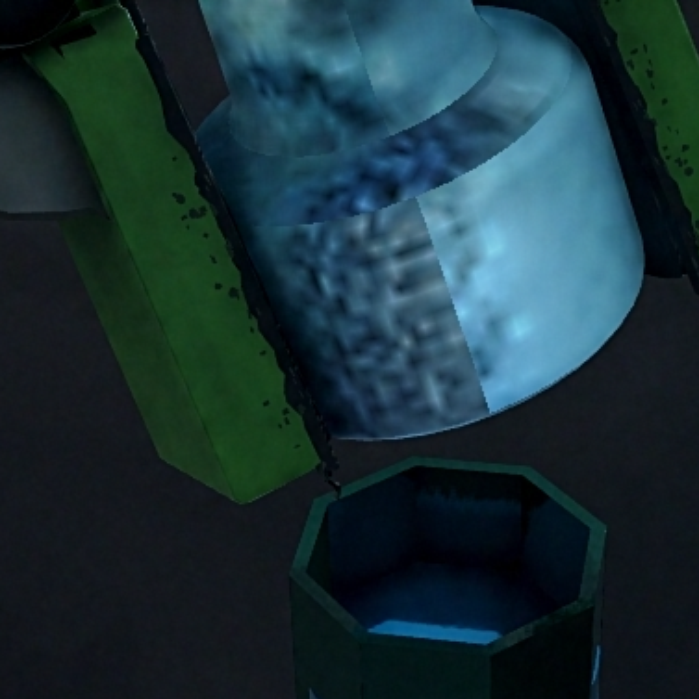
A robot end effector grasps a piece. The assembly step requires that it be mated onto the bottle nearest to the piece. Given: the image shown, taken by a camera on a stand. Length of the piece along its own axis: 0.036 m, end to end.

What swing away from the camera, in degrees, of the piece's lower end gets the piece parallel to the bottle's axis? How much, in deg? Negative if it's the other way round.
1
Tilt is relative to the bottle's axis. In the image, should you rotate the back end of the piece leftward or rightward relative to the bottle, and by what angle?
Rightward, 16°
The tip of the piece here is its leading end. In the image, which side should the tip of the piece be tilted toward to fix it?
Left
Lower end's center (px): x=443, y=319
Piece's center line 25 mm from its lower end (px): x=353, y=55
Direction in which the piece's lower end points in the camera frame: [0.32, 0.76, 0.57]
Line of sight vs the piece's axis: 59 degrees
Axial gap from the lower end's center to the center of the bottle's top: 24.5 mm
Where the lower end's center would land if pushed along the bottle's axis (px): x=444, y=547
